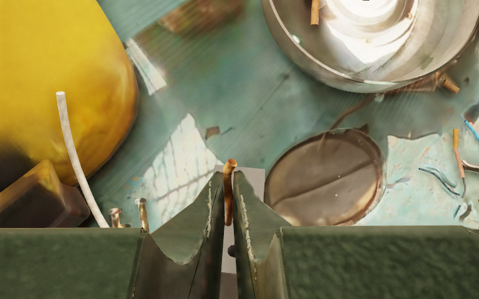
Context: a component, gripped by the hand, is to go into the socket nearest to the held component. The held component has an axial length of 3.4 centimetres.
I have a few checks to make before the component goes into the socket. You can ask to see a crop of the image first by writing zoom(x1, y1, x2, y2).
zoom(130, 149, 280, 299)
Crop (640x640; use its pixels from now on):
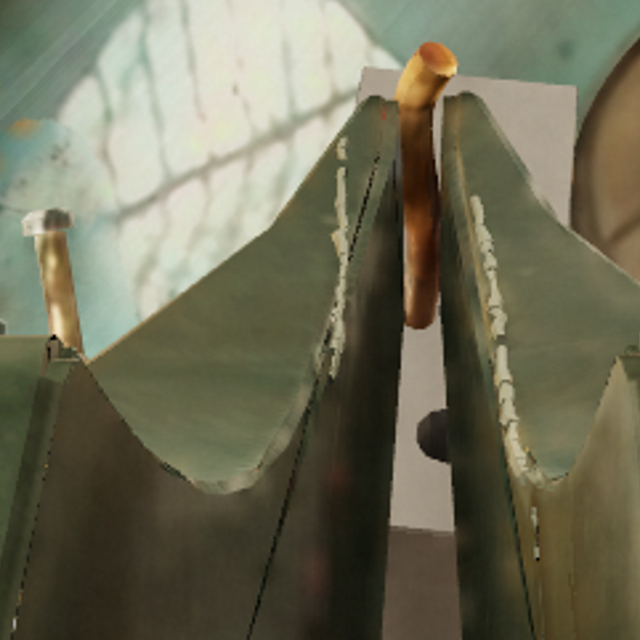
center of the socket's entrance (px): (452, 435)
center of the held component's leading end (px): (417, 316)
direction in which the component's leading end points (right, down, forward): [-0.02, 0.76, 0.64]
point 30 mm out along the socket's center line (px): (462, 246)
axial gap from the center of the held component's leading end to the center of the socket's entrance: 23.1 mm
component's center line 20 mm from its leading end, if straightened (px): (422, 171)
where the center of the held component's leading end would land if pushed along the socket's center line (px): (413, 458)

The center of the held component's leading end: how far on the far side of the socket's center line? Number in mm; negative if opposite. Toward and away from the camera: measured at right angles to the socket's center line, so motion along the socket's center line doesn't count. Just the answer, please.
-3.0

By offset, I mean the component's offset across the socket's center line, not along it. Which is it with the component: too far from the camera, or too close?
Too close to the camera, 3.0 mm.

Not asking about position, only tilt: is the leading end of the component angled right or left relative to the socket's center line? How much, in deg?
1° right

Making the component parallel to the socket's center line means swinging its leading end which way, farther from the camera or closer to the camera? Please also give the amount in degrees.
1° farther

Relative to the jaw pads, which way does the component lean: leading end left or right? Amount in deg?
1° left
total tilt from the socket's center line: 1°
